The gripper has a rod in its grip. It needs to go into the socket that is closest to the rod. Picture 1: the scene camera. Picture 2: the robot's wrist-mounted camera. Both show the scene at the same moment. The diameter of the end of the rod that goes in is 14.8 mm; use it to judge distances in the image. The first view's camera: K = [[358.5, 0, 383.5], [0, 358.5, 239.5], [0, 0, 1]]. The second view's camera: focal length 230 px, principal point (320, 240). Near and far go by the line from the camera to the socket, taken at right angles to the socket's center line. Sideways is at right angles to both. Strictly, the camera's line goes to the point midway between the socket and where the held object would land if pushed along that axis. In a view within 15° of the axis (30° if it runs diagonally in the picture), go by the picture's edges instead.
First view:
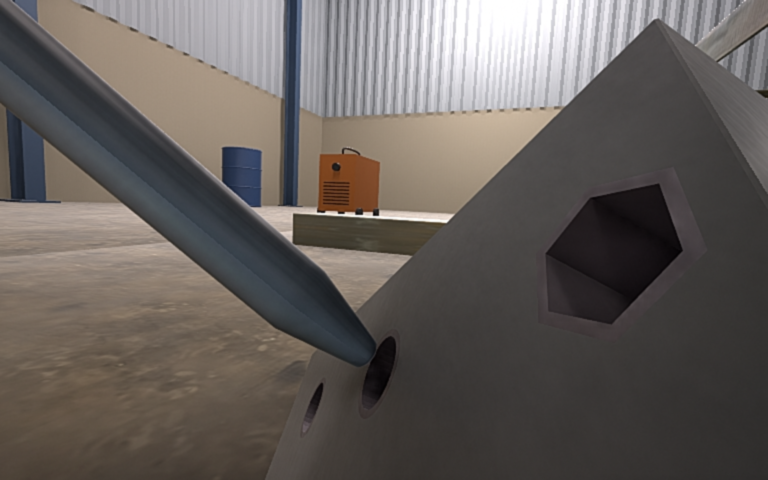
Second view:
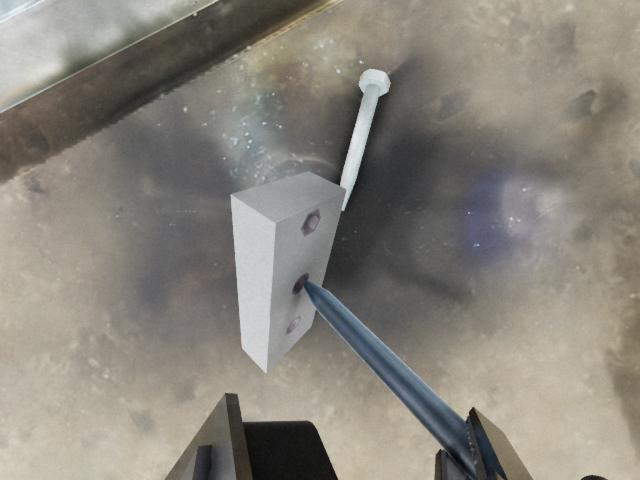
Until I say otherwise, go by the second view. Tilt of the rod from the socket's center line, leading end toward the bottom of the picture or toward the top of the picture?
up
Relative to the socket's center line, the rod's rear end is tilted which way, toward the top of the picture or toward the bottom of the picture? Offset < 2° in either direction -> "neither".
down
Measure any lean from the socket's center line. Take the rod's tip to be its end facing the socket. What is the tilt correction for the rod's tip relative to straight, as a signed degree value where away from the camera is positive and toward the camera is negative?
-15°
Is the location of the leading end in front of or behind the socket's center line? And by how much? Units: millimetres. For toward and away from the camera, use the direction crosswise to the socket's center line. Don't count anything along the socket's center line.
in front, 4.3 mm
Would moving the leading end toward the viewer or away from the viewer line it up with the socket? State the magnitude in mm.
away, 4.3 mm
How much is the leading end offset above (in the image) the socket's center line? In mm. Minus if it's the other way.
2.9
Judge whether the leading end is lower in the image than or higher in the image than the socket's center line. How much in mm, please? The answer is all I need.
higher, 2.9 mm
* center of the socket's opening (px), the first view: (378, 371)
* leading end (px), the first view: (369, 357)
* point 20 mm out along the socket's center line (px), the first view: (295, 337)
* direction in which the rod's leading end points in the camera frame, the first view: [0.74, 0.67, 0.13]
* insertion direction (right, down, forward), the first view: [0.88, 0.43, 0.19]
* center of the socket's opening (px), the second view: (300, 283)
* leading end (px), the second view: (305, 282)
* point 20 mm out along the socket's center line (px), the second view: (320, 299)
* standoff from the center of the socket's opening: 4.4 mm
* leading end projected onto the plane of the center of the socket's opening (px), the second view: (301, 279)
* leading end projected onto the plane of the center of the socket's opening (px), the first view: (388, 364)
